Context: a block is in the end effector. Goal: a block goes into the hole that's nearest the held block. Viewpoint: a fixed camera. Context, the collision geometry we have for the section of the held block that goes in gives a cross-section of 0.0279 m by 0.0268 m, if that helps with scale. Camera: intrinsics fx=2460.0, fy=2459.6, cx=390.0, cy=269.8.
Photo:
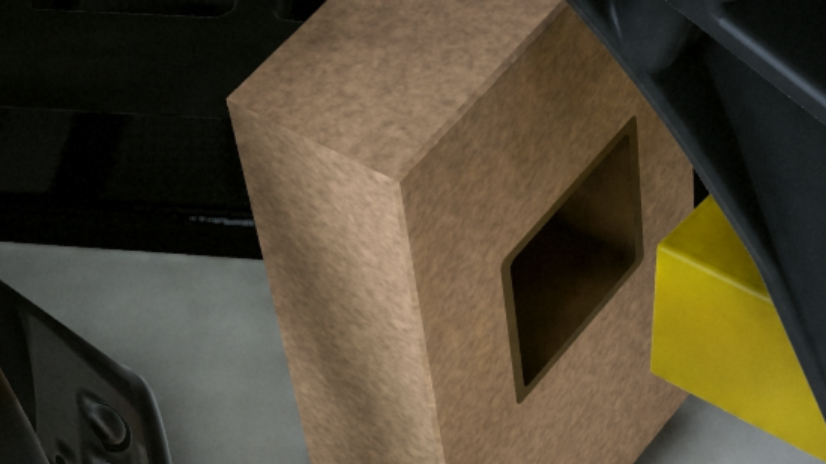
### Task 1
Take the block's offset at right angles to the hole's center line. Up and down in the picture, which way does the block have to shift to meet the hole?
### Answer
Down
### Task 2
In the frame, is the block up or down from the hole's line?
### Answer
It's up from the line in the frame.
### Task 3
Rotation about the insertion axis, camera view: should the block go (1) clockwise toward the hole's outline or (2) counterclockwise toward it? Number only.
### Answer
2
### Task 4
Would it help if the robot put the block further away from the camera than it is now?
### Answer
Yes
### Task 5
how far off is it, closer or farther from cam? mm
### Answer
closer, 3.9 mm
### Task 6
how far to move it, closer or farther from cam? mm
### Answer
farther, 3.9 mm
